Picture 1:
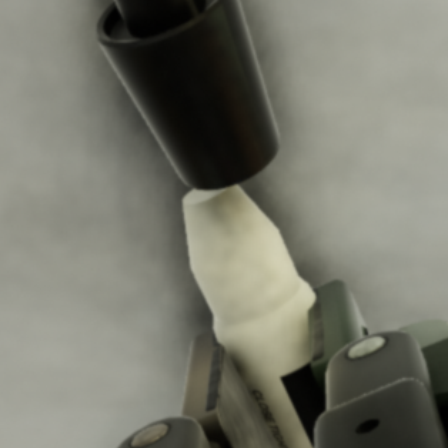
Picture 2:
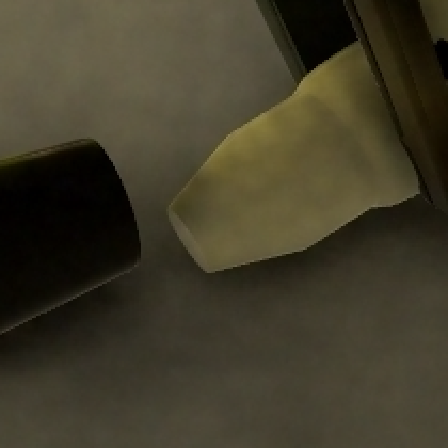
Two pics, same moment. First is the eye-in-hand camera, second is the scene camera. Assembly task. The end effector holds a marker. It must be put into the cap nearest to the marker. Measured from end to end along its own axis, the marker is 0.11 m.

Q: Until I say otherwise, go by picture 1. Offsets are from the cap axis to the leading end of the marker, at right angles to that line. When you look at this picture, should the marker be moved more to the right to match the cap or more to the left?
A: right

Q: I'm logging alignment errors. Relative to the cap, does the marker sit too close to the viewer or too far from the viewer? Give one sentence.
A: It sits too far from the viewer.

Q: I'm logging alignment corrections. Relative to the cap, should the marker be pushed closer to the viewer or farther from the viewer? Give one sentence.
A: It should be pushed closer to the viewer.

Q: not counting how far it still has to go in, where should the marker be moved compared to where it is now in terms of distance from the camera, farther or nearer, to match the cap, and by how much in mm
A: nearer, 4.7 mm

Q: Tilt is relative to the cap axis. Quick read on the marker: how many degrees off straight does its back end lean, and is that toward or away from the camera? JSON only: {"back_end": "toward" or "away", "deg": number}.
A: {"back_end": "toward", "deg": 13}
